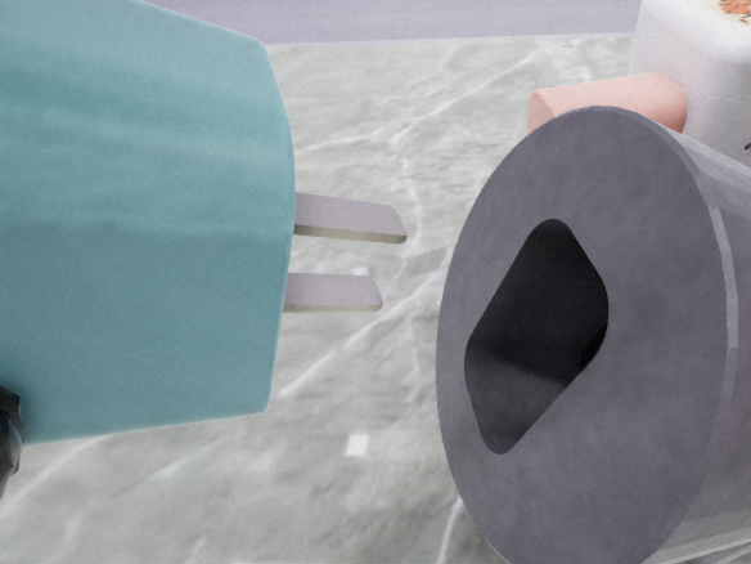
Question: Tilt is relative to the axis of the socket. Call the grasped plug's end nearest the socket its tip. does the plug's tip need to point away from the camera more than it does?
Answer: no

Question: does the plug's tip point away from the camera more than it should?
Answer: yes

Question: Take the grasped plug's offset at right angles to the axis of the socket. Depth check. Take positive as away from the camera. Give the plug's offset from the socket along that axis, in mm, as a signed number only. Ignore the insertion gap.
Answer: -5.2

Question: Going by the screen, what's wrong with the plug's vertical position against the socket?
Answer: It's high

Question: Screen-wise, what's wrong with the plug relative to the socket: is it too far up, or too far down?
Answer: It's too far up on the screen.

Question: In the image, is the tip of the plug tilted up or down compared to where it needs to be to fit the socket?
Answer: up

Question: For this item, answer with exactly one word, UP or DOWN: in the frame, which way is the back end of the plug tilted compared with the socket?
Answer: DOWN

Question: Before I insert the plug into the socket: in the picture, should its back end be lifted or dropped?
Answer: Lifted
